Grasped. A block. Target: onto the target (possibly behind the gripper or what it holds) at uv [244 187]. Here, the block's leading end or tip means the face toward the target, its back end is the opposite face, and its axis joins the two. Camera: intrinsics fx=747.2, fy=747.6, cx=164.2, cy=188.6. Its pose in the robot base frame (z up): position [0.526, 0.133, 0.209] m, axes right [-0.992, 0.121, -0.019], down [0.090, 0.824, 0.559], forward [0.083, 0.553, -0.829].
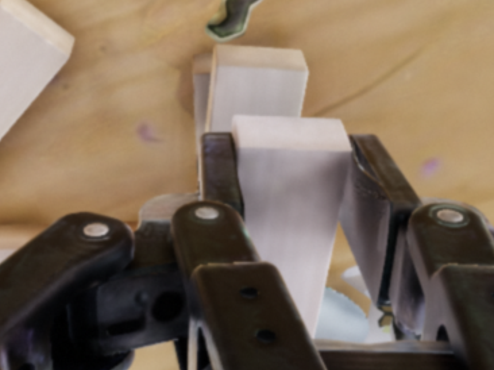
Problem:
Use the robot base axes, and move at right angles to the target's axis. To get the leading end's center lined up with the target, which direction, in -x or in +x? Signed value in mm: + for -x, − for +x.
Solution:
-3.7
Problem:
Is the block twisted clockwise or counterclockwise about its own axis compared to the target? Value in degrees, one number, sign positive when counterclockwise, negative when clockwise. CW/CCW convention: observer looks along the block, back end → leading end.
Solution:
1.4
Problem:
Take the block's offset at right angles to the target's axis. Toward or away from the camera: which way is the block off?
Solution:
Toward the camera
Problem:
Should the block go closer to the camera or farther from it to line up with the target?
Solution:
Farther
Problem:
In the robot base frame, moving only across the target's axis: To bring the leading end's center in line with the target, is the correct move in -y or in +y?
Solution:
+y
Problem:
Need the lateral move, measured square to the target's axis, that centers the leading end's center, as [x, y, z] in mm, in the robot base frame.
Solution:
[3.7, 2.4, 0.0]
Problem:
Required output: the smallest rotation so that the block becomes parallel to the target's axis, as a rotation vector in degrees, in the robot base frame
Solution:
[0, 1, 0]
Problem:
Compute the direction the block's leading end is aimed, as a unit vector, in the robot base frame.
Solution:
[0.01, 0.00, -1.00]
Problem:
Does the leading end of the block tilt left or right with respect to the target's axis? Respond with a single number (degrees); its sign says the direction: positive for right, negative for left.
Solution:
-0.7
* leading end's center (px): [267, 247]
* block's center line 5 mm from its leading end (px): [269, 259]
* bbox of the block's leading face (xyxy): [208, 113, 341, 353]
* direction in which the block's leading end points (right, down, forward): [0.01, -0.56, 0.83]
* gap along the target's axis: 31.2 mm
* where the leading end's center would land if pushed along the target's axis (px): [257, 179]
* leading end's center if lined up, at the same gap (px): [253, 255]
